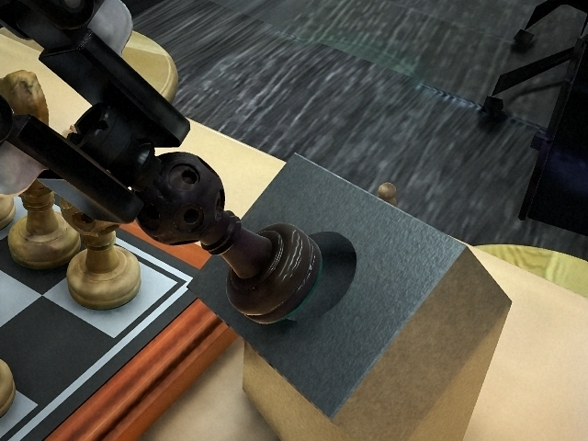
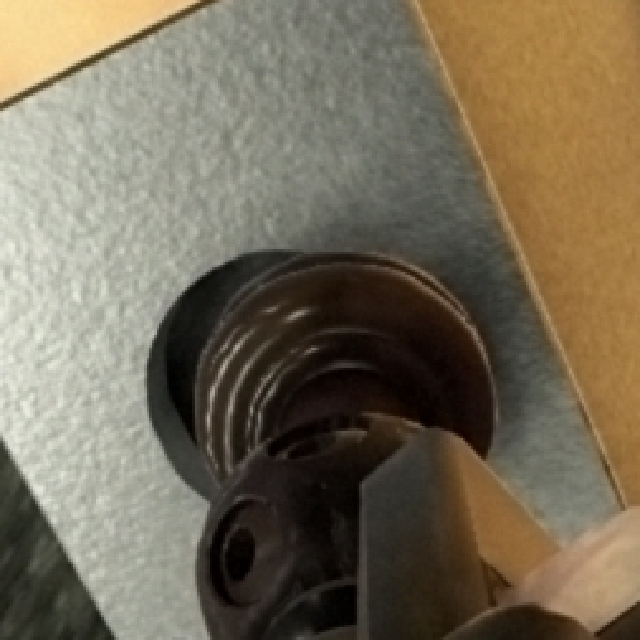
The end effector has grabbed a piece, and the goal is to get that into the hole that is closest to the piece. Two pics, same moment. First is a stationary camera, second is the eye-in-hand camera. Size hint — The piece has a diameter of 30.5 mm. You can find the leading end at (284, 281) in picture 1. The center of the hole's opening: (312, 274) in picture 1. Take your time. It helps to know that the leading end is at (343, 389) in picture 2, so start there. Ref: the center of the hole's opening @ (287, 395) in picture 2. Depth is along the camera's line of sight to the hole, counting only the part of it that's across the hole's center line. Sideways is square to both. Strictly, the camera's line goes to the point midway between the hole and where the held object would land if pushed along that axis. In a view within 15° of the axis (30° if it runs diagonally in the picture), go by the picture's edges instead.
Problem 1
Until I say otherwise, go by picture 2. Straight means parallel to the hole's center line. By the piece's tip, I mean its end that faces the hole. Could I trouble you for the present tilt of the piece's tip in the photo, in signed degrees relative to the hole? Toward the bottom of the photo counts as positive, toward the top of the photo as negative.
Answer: -7°
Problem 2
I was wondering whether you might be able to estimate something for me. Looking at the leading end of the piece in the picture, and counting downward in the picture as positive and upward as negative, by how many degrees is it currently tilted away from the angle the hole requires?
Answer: -7°
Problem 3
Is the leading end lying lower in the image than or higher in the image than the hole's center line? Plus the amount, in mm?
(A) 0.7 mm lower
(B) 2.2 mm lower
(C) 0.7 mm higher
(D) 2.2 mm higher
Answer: D
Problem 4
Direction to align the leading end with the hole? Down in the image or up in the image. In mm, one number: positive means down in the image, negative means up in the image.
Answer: 2.2
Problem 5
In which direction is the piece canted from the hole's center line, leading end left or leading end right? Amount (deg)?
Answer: 5° left
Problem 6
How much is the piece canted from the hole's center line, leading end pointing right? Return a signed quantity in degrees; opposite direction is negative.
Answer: -5
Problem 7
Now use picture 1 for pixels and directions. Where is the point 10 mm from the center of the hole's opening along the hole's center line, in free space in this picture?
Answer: (294, 259)
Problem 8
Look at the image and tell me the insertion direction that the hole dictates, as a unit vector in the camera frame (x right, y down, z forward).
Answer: [0.54, 0.51, 0.67]
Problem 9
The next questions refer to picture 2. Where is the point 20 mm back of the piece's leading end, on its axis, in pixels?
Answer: (349, 458)
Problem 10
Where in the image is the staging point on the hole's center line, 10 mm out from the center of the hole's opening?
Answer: (279, 416)
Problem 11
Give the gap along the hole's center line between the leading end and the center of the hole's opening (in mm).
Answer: 6.9
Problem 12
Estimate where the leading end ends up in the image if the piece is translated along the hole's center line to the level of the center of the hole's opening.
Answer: (347, 375)
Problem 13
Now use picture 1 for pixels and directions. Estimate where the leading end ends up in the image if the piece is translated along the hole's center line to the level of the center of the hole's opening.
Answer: (297, 291)
